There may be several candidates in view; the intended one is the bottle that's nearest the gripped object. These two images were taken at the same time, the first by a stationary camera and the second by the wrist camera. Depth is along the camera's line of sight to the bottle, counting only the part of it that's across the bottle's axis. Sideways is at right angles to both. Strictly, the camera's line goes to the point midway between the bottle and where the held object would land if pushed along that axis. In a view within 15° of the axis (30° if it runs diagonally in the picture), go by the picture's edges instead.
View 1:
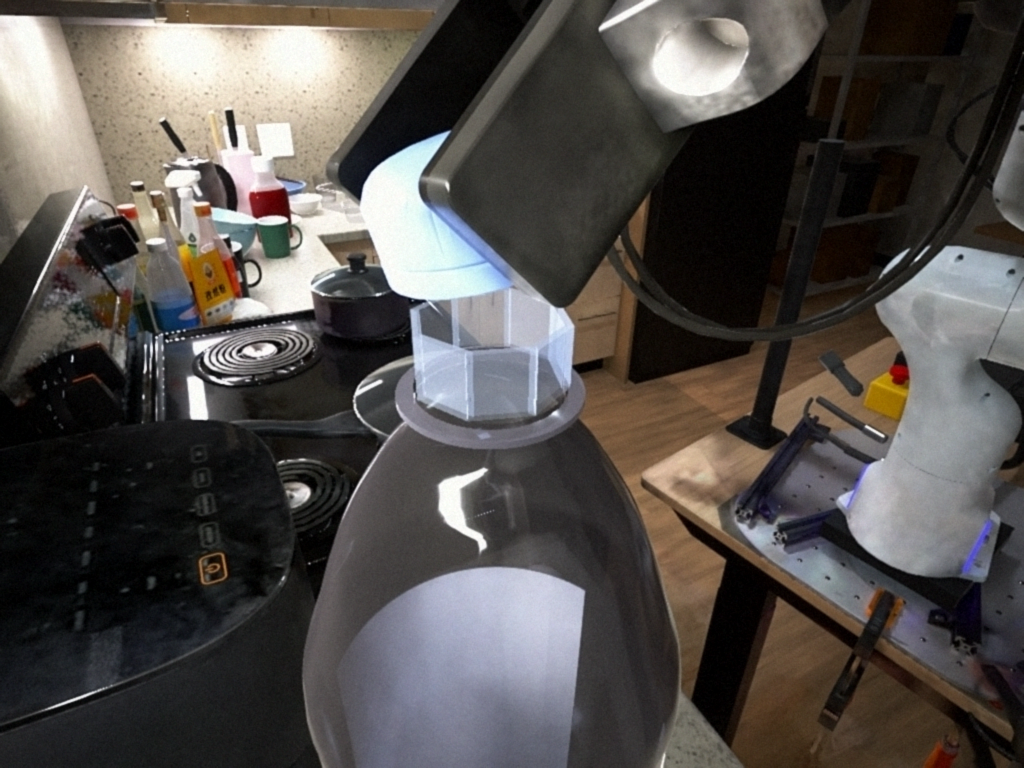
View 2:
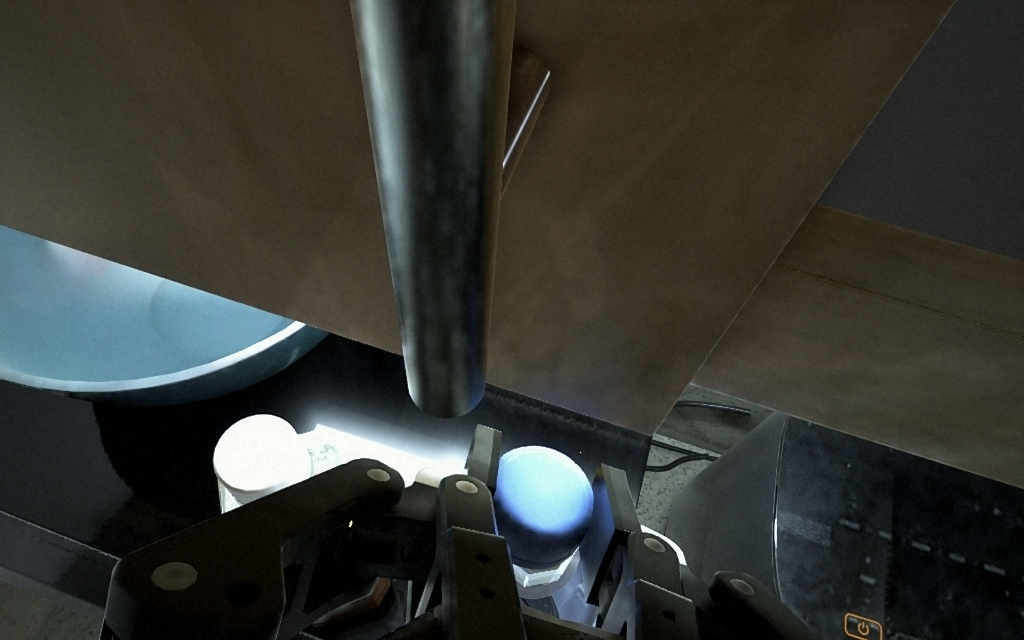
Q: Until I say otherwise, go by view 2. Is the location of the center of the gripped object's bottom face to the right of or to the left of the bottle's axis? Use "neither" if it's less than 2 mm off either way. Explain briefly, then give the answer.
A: Leading end at (530, 515), bottle at (536, 532)
Gap along the axis ≈ 12.5 mm
Pushed straight on, it lands at (526, 527)
Its miss has a component of 12.1 px to the left
Scale that way ≈ 3.32 px/mm
Offset = 12.1 / 3.32 = 3.6 mm
Answer: left
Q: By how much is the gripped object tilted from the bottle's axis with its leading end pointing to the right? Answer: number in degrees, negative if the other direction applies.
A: -2
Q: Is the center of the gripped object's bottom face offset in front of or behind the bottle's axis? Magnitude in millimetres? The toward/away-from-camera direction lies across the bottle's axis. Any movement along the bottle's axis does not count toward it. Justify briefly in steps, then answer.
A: View 2: leading end at (530, 515), bottle at (536, 532)
View 1: leading end at (495, 247), bottle at (489, 317)
Let g be the gap along the axis, d the offset away from view 2's camera, and s the offset to the right in view 2
s ≈ -3.6 mm
In view 2 it looks 3.5 mm out along the axis: 0.27 g + 0.96 d + 0.03 s = 3.5
In view 1 it looks 10.1 mm out along the axis: 0.92 g - 0.12 d + 0.38 s = 10.1
Solving: g = 12.5 mm, d = 0.2 mm
Answer: behind, 0.2 mm
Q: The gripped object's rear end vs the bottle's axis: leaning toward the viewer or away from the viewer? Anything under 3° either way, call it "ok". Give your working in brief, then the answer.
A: Leading end at (530, 515)
10 mm back along its center line: (539, 497)
If it were straight, that would be at (534, 505)
The difference has a component of 9.7 px away from the viewer
At about 3.54 px/mm, that's 9.7 / 3.54 = 2.7 mm
Its rear end leans asin(2.7 / 10) = 16° that way, so its leading end points toward the viewer
Answer: away
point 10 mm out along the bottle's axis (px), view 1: (489, 256)
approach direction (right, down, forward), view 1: [-0.01, 0.87, 0.50]
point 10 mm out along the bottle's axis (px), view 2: (540, 524)
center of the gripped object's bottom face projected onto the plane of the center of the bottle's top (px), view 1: (495, 326)
